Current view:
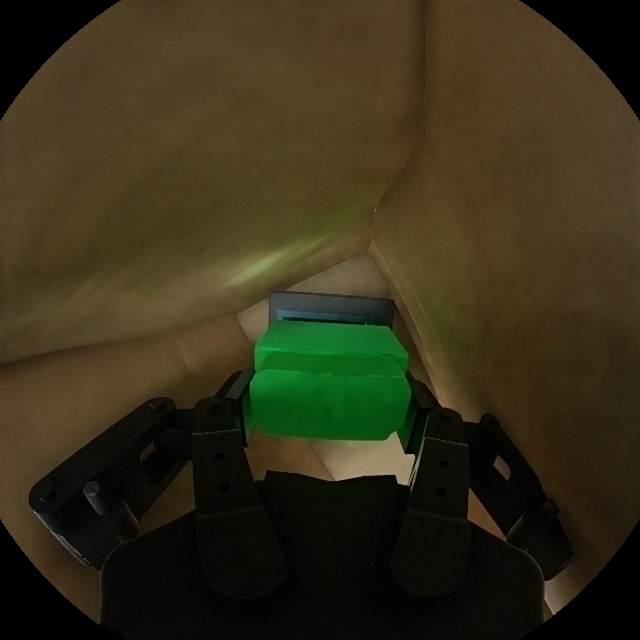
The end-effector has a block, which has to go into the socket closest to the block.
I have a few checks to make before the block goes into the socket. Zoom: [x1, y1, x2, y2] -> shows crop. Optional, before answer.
[230, 240, 450, 460]
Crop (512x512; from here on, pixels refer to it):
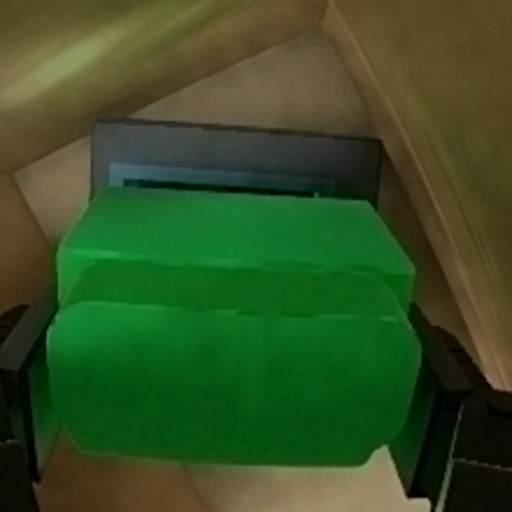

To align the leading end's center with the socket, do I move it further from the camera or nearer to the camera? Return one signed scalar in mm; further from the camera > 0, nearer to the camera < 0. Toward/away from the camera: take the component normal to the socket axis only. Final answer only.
8

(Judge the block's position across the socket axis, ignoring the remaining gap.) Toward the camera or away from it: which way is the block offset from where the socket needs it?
Toward

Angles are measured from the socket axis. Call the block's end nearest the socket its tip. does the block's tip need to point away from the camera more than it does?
yes

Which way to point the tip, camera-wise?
Away from the camera.

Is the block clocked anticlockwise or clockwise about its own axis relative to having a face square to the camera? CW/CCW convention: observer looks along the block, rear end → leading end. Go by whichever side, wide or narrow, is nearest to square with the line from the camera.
Clockwise

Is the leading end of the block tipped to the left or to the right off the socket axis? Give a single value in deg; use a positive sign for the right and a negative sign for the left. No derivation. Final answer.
-7

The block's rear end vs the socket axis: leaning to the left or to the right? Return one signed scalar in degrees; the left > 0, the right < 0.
-7

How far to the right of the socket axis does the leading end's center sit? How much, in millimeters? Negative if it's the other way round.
6

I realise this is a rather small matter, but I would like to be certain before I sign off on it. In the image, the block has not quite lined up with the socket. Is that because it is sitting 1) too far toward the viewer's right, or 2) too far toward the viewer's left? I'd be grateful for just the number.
1

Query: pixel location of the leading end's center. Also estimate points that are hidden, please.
x=228, y=309

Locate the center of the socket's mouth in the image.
x=214, y=277

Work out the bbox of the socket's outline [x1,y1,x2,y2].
[118, 178, 319, 369]

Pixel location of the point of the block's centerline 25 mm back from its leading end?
x=227, y=366

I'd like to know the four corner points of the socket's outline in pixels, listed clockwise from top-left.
x=123, y=178, x=319, y=192, x=300, y=369, x=118, y=351

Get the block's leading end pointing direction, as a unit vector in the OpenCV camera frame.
[0.03, -0.28, 0.96]

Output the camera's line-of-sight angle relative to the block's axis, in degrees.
28

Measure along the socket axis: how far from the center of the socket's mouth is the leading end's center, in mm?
Can't tell exactly at this size: roughly 33 to 54 mm. A closer look would help.

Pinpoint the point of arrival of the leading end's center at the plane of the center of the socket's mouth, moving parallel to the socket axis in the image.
x=240, y=261

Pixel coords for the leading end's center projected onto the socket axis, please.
x=193, y=329

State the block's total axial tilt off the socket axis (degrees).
10
